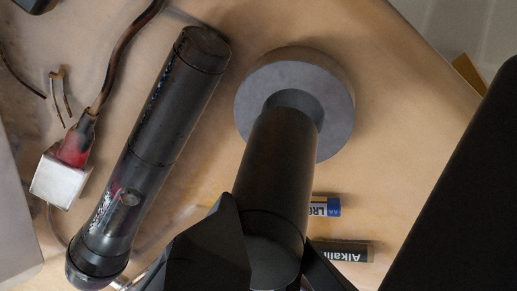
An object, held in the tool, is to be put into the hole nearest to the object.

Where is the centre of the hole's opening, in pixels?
(292, 117)

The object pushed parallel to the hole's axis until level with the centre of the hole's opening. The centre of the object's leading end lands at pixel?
(291, 108)

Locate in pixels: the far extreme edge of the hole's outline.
(286, 143)

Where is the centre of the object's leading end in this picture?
(284, 135)

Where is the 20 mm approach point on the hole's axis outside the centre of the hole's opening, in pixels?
(288, 135)

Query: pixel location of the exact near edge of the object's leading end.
(291, 107)

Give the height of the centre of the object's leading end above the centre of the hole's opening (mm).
31

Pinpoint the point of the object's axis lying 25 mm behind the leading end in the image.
(278, 163)

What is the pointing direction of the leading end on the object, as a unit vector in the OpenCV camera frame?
[0.17, -0.56, 0.81]

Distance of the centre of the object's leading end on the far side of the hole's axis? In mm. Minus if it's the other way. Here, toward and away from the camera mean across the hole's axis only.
-6

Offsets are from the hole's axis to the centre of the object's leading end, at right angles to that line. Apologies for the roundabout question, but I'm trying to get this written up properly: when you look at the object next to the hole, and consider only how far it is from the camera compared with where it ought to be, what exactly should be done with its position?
Move it farther from the camera

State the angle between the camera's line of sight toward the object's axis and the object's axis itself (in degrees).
34

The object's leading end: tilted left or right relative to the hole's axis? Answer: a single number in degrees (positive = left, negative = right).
1

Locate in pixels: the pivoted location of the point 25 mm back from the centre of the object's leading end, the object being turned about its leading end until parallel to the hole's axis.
(277, 162)
